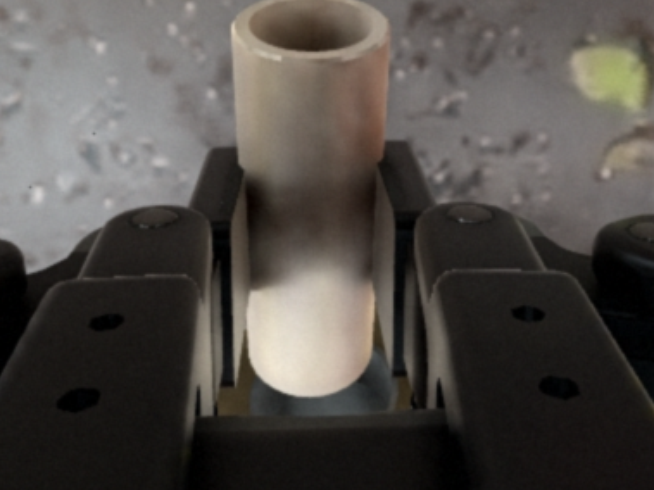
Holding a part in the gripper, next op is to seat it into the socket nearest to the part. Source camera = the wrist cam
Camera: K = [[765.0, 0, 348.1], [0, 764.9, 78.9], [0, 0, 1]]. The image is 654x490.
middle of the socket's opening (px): [323, 390]
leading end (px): [310, 346]
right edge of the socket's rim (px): [389, 374]
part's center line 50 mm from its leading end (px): [311, 109]
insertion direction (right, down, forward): [0.11, 0.86, 0.50]
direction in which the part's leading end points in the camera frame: [-0.03, 0.87, 0.49]
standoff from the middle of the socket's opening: 12.3 mm
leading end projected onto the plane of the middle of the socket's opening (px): [318, 391]
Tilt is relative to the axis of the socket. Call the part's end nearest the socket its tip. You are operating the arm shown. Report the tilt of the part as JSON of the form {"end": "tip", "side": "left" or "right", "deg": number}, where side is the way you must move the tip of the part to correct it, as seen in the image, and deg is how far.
{"end": "tip", "side": "right", "deg": 8}
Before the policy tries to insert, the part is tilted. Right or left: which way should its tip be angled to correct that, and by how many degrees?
Right, 8 degrees
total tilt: 8 degrees
